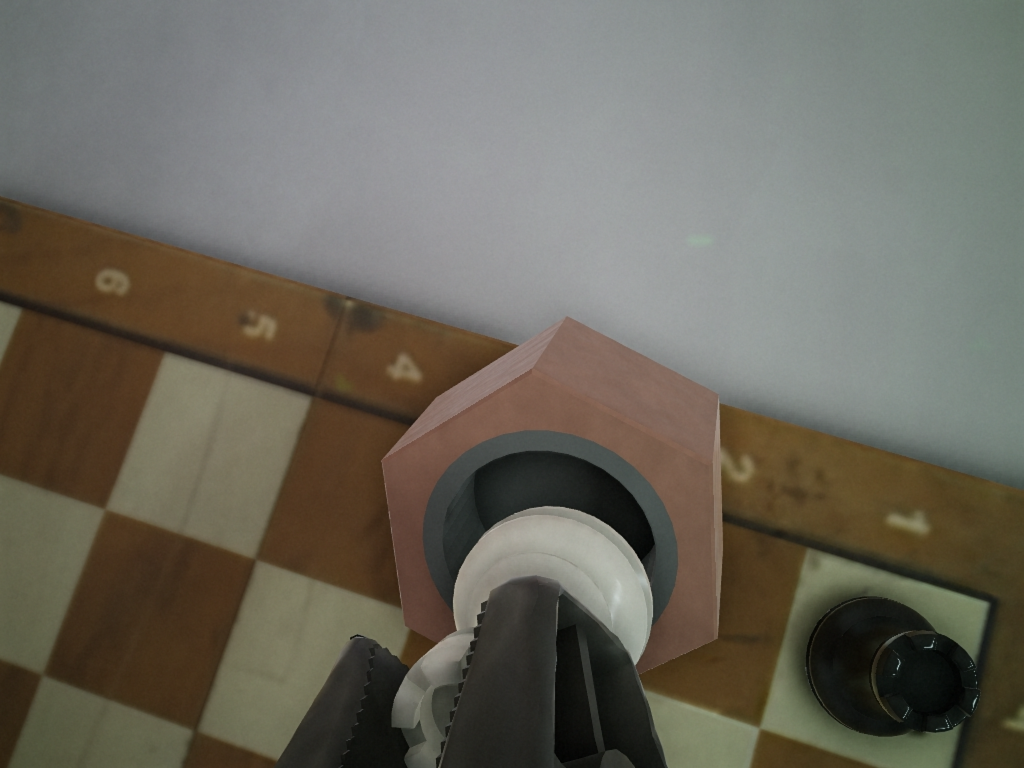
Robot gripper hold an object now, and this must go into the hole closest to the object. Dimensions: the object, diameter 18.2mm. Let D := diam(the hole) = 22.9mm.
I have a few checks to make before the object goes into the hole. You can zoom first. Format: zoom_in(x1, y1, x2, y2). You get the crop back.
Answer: zoom_in(290, 268, 790, 768)
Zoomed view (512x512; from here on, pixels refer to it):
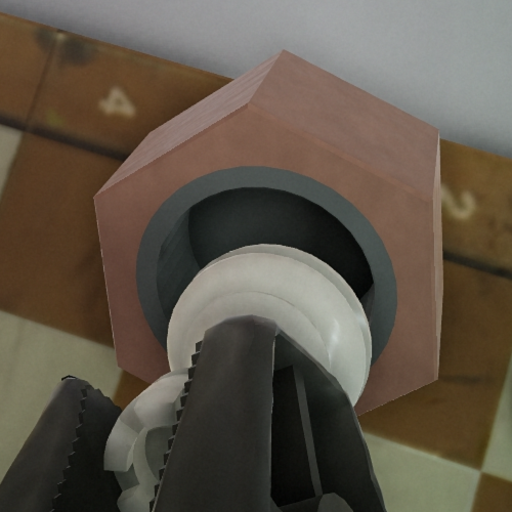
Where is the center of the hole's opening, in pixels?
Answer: (263, 290)
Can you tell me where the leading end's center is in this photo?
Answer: (274, 338)
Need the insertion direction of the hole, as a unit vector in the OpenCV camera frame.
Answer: [0.22, -0.32, 0.92]
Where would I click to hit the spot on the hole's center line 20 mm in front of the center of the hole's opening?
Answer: (218, 400)
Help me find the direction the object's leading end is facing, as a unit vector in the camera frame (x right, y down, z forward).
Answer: [0.30, -0.15, 0.94]
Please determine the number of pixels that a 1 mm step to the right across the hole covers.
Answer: 9.7
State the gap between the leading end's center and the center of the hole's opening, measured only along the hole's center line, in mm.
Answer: 11.7 mm
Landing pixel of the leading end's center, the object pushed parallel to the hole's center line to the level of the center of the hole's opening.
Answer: (295, 279)
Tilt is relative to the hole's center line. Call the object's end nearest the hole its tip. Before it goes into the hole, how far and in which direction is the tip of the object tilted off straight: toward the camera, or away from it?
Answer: 8° away from the camera
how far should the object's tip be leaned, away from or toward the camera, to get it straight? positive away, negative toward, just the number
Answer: -8°
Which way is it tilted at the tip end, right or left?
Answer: right
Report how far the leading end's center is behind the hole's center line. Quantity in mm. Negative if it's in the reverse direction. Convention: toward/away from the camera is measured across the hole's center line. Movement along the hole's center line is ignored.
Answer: -2.5
